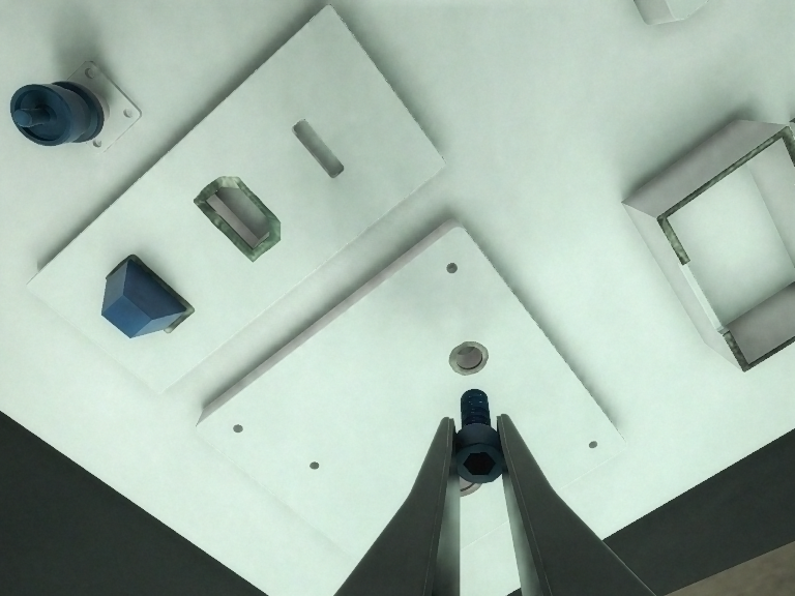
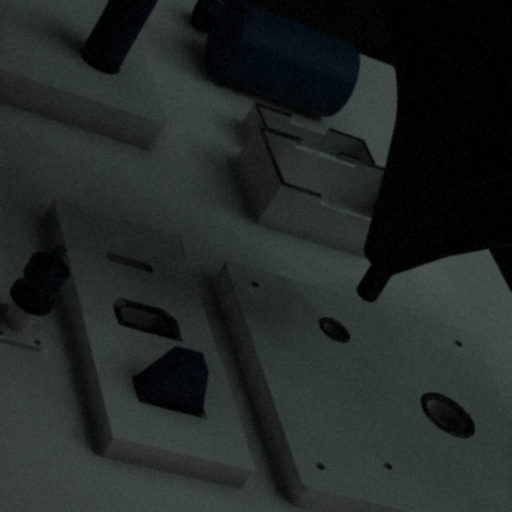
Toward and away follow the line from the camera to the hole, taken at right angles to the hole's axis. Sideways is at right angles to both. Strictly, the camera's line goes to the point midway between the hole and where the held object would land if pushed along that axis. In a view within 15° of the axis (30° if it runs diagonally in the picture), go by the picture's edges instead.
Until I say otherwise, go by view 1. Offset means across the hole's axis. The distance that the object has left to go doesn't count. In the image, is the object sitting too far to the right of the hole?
No
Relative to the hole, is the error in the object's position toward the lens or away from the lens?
Away from the lens
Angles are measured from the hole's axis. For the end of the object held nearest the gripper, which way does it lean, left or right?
left
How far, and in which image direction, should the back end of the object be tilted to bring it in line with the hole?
8.8° to the right
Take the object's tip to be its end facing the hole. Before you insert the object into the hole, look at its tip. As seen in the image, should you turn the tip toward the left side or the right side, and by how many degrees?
The left side, 8.8 degrees
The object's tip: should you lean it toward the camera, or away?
toward
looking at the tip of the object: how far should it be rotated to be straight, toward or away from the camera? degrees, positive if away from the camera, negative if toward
-5.5°
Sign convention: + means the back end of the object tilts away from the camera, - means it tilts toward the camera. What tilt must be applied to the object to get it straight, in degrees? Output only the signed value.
+5.5
